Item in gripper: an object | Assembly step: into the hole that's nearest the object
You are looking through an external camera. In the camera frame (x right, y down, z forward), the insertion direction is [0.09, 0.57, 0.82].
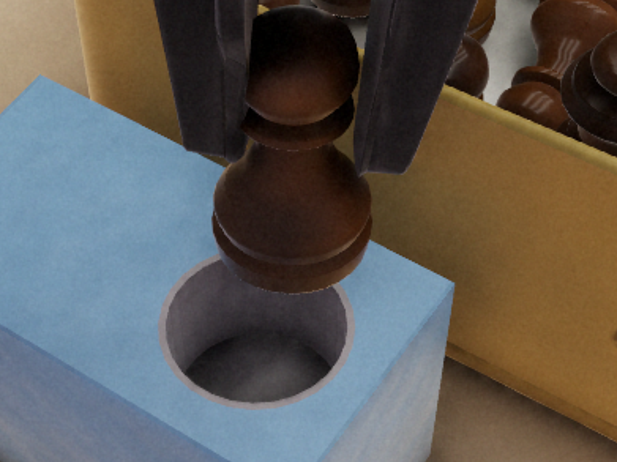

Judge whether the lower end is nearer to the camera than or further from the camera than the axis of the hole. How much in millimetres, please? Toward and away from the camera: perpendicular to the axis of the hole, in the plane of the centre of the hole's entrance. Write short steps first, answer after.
Lower end at (291, 242), hole at (255, 325)
Gap along the axis ≈ 17.5 mm
Pushed straight in, it lands at (291, 336)
Its miss has a component of 11.6 px nearer to the camera
Scale that way ≈ 7.33 px/mm
Offset = 11.6 / 7.33 = 1.6 mm
Answer: Nearer, 1.6 mm
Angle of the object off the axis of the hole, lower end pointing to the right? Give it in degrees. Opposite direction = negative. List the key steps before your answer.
Lower end at (291, 242)
20 mm back along its center line: (294, 94)
If it were straight, that would be at (290, 111)
The difference has a component of 4.7 px to the right
At about 10.83 px/mm, that's 4.7 / 10.83 = 0.4 mm
Its upper end leans asin(0.4 / 20) = 1° that way, so its lower end points to the left
Answer: -1
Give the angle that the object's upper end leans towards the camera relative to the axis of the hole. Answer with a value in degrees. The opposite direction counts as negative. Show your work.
Lower end at (291, 242)
20 mm back along its center line: (294, 94)
If it were straight, that would be at (290, 111)
The difference has a component of 18.5 px further from the camera
At about 8.01 px/mm, that's 18.5 / 8.01 = 2.3 mm
Its upper end leans asin(2.3 / 20) = 7° that way, so its lower end points nearer to the camera
Answer: -7
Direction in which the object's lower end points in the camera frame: [0.06, 0.66, 0.75]
